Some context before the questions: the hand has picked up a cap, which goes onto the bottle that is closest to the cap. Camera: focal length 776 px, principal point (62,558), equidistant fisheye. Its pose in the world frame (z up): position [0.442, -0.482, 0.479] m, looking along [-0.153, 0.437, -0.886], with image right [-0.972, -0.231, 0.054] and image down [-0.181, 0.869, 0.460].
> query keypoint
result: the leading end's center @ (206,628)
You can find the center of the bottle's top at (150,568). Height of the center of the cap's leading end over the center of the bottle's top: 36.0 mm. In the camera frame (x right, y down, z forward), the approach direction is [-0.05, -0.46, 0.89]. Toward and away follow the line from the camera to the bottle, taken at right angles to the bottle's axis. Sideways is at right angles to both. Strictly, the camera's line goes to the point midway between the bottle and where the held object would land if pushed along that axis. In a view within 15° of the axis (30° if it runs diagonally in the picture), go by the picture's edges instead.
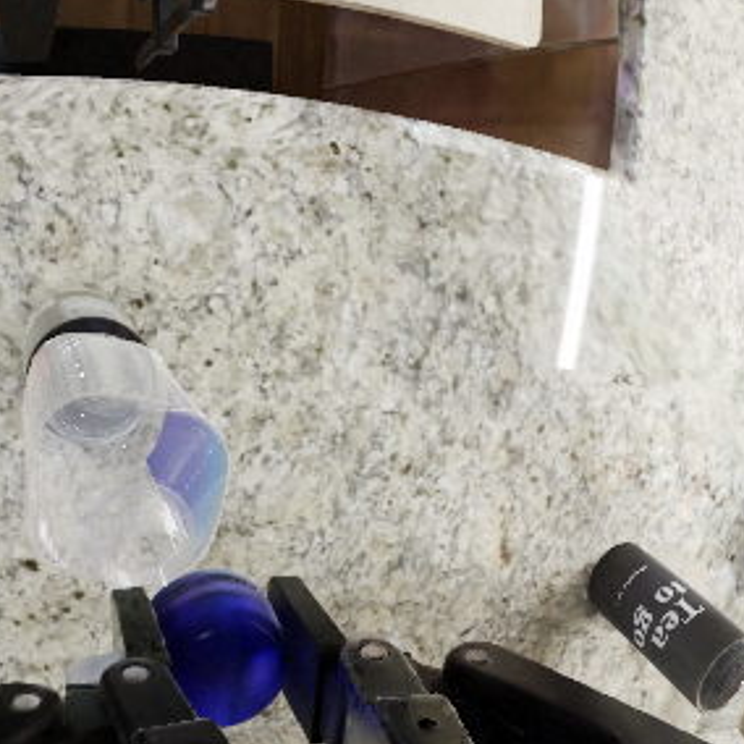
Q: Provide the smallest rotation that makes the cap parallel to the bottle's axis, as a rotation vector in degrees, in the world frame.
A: [0, -1, 0]

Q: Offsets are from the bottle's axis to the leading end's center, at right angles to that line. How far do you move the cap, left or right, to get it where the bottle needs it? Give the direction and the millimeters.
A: 8 mm left

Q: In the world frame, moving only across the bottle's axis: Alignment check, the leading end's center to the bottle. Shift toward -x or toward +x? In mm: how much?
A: 6 mm +x

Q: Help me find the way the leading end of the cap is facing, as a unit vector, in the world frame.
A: [-0.01, 0.00, -1.00]

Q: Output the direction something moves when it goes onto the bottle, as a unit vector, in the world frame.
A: [0.00, 0.00, -1.00]

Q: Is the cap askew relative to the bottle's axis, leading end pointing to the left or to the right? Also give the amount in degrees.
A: 0 degrees

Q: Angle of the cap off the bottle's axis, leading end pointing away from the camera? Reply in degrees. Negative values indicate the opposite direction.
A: 0
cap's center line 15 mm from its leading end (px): (220,666)
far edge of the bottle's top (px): (164,606)
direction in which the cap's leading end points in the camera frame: [-0.05, -0.46, 0.89]
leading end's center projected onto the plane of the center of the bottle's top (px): (177,555)
